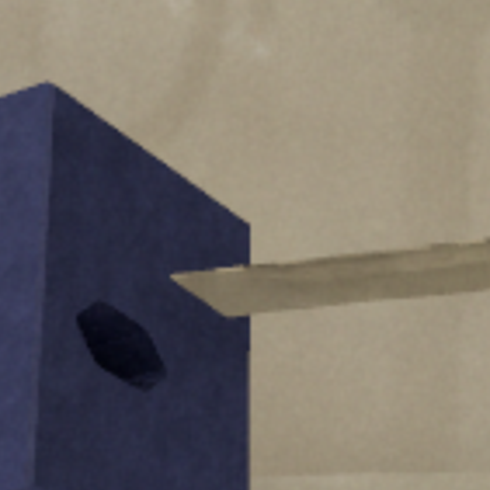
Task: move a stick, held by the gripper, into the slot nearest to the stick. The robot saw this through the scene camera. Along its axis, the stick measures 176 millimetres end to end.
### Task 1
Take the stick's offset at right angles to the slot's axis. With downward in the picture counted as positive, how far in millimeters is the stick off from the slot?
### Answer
-2 mm

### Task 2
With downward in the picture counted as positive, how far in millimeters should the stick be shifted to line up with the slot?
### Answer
+2 mm

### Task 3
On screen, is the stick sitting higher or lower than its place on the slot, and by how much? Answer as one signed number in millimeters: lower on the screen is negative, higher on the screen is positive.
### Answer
+2 mm

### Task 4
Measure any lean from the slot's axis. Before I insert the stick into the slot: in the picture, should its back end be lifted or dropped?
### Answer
Lifted

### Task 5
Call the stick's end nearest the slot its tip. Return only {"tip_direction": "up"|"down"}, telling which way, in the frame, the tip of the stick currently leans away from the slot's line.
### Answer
{"tip_direction": "up"}

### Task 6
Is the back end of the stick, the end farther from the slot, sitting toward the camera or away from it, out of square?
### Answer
Toward the camera
